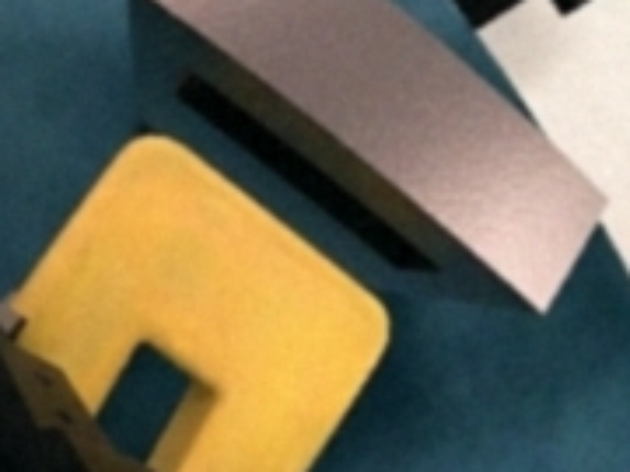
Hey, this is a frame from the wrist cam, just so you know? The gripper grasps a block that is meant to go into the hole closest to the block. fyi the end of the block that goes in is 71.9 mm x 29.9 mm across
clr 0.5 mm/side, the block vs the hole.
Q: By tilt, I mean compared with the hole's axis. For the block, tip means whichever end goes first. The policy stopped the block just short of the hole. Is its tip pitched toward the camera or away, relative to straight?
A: Its tip is pitched away from the camera.
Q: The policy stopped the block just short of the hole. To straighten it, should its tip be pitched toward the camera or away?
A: Its tip should be pitched toward the camera.
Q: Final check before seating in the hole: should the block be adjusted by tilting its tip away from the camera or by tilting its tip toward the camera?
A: It should be adjusted by tilting its tip 6° toward the camera.
